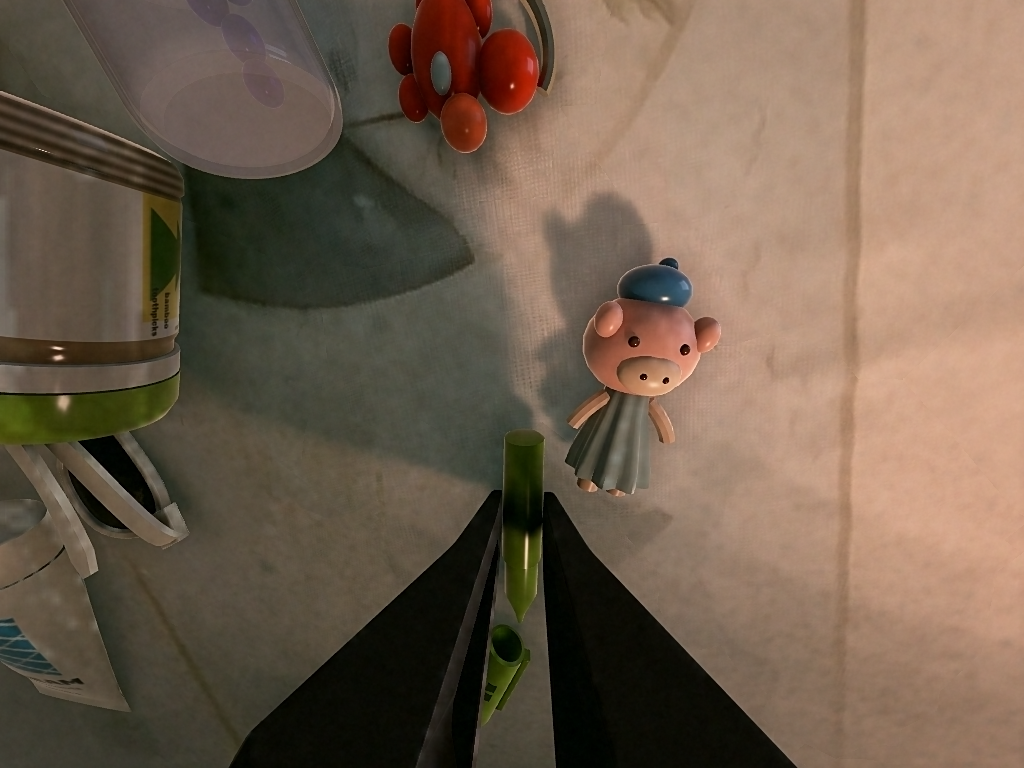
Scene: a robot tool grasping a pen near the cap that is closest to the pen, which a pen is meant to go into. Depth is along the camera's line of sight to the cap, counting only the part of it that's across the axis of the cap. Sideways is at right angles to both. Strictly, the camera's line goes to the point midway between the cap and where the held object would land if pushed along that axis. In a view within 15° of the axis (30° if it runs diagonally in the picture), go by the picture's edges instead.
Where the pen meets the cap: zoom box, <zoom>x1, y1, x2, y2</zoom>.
<zoom>440, 550, 570, 680</zoom>
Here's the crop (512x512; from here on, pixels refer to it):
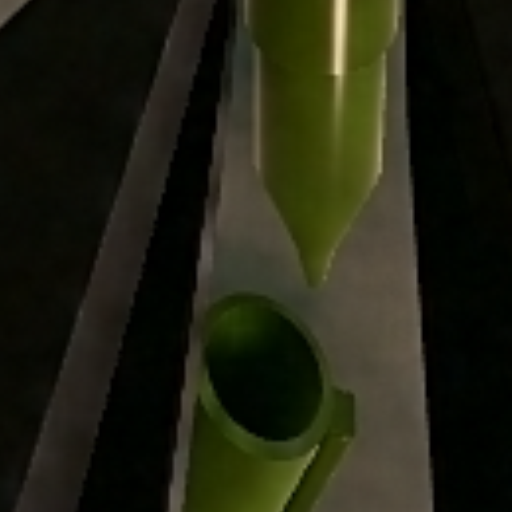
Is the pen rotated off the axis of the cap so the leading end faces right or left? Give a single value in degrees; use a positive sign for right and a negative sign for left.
20
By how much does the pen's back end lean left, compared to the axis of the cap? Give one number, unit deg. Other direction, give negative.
20
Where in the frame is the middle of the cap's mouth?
(264, 369)
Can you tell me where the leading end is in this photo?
(315, 281)
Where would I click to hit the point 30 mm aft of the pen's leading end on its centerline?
(321, 23)
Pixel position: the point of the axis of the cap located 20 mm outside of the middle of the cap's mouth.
(343, 224)
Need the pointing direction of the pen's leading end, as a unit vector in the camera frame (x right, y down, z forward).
[-0.01, 0.97, 0.24]
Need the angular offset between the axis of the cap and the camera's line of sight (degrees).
41°
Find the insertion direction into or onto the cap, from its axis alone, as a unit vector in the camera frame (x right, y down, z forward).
[-0.38, 0.89, 0.24]
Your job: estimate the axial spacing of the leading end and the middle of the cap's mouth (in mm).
12.5 mm
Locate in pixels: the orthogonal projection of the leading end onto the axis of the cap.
(313, 279)
